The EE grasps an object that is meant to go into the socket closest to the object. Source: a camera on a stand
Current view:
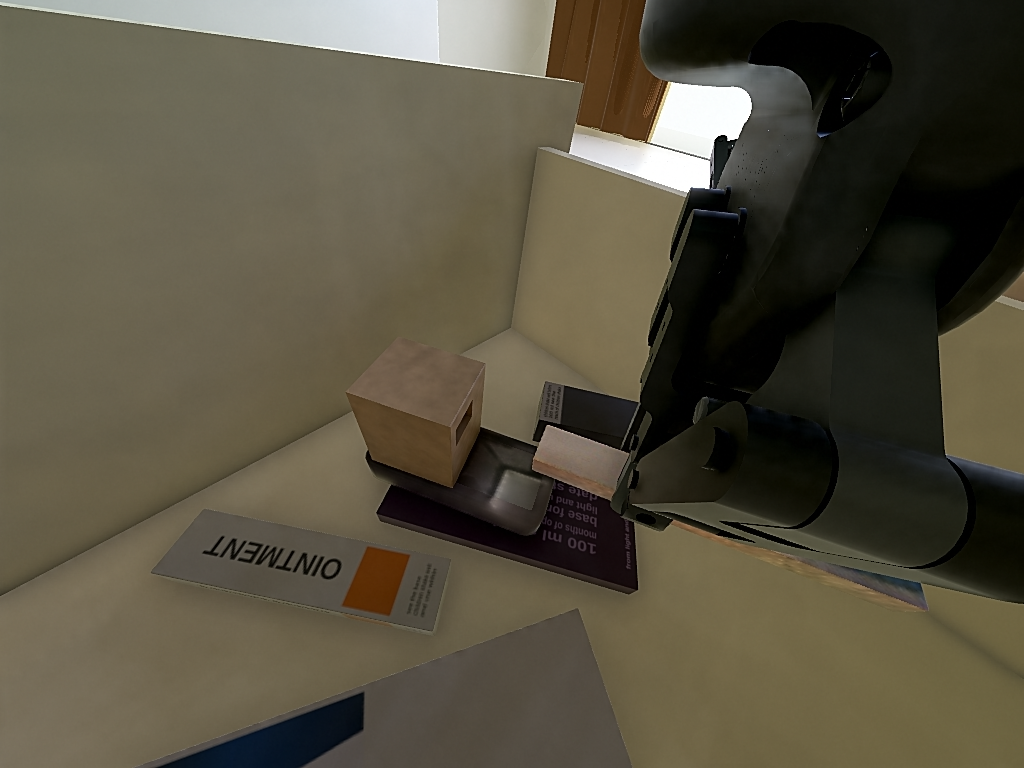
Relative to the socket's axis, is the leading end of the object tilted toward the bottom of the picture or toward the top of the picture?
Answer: Up
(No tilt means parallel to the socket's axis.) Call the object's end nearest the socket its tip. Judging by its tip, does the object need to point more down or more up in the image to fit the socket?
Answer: down
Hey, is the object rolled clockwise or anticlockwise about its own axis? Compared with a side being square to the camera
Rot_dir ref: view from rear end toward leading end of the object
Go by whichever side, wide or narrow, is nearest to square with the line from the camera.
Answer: Clockwise
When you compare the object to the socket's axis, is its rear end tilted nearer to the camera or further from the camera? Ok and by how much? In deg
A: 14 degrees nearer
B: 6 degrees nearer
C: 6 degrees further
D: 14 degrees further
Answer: B
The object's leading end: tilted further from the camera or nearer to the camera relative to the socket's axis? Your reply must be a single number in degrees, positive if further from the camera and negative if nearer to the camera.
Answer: +6
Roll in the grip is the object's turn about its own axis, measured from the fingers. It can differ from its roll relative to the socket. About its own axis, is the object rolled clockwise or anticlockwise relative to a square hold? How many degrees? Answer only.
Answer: Anticlockwise, 11 degrees
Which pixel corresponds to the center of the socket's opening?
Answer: [464, 422]
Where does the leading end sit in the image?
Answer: [539, 446]
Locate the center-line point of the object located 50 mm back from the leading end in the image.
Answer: [655, 491]
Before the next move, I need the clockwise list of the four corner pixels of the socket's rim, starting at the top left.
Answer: [472, 399], [471, 415], [455, 446], [455, 430]
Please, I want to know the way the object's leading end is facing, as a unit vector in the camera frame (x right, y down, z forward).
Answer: [-0.92, -0.31, 0.23]
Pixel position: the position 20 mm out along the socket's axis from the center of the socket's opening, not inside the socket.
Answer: [505, 436]
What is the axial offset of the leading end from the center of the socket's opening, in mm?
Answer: 35.6 mm
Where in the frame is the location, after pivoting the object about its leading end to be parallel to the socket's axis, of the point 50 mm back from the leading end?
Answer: [652, 484]
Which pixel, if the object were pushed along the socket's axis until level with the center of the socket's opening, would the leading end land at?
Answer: [464, 422]
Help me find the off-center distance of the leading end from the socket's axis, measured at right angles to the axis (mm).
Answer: 0.3 mm
